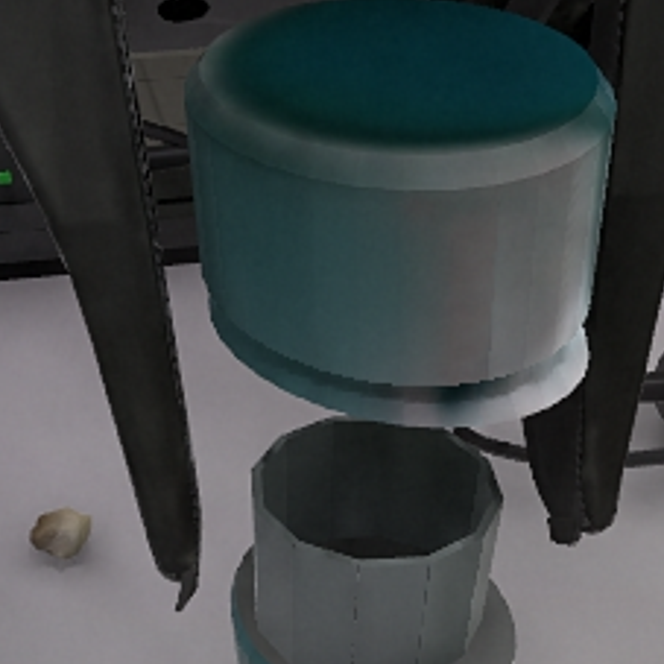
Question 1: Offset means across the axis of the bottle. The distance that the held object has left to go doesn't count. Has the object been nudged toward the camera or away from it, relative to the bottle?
Toward it
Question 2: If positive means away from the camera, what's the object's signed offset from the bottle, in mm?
-3.2 mm
